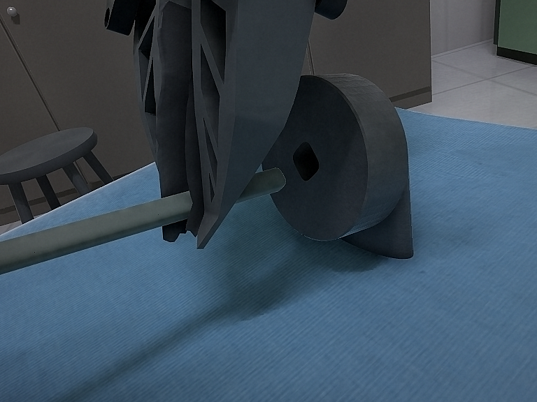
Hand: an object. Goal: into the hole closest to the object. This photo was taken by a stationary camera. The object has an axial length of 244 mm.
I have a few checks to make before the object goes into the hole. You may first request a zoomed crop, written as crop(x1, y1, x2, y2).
crop(230, 110, 370, 250)
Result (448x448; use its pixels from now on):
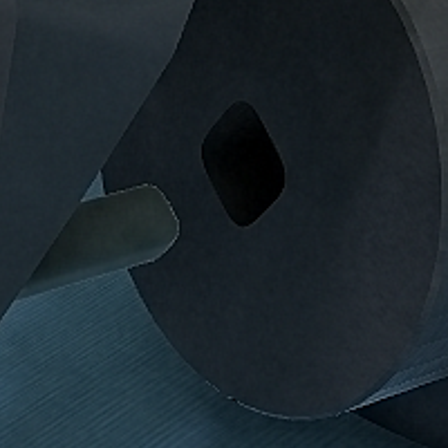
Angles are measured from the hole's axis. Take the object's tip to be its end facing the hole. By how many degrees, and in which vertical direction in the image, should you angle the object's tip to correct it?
3° down
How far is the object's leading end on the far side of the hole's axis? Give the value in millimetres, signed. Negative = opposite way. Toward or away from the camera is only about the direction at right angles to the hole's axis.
-2.1
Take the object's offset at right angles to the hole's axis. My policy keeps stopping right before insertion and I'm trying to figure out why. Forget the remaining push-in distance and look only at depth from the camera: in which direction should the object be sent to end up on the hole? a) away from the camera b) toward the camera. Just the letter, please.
a
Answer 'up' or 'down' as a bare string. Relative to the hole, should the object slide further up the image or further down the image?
up
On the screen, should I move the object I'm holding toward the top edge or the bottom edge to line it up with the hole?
top
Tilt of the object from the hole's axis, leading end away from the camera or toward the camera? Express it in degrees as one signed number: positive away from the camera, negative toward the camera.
0
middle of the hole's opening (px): (241, 164)
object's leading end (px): (160, 219)
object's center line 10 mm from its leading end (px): (80, 242)
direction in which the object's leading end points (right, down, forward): [0.80, -0.25, 0.54]
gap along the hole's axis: 13.6 mm
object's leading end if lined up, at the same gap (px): (141, 184)
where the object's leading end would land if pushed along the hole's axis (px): (260, 197)
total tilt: 3 degrees
